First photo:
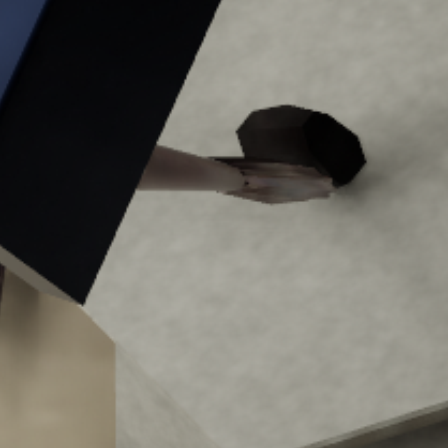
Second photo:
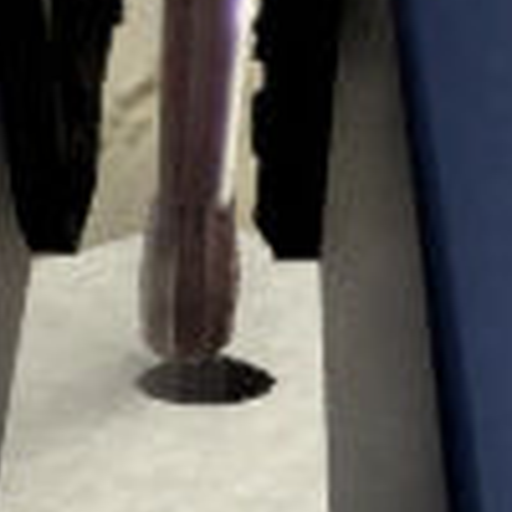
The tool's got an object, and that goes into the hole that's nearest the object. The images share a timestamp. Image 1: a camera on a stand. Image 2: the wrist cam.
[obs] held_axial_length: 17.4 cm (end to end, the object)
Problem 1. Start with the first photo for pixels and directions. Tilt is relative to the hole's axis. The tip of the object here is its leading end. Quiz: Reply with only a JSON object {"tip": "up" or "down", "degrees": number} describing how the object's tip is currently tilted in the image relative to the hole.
{"tip": "down", "degrees": 3}
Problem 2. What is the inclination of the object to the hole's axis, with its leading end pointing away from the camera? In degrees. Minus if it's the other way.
1
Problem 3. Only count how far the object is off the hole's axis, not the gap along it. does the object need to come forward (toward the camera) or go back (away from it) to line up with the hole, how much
back, 0.8 mm
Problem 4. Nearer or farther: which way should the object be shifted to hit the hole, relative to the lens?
Farther
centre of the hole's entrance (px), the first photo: (299, 151)
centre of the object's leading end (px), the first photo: (306, 181)
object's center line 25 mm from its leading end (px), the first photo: (175, 177)
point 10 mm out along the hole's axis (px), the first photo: (248, 155)
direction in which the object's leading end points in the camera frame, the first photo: [0.49, 0.01, 0.87]
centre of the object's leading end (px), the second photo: (186, 356)
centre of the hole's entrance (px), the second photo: (205, 379)
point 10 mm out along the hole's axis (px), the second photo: (206, 285)
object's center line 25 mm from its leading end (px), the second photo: (188, 108)
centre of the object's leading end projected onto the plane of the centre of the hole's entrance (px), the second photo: (186, 364)
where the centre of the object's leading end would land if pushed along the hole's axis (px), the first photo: (311, 180)
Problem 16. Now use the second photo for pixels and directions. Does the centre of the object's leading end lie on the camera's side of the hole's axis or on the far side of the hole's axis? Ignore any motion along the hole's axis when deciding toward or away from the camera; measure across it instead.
far side
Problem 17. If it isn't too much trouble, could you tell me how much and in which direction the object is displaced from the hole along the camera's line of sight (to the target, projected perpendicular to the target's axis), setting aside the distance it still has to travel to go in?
2.1 mm away from the camera
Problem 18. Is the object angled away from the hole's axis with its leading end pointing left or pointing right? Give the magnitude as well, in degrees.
0°
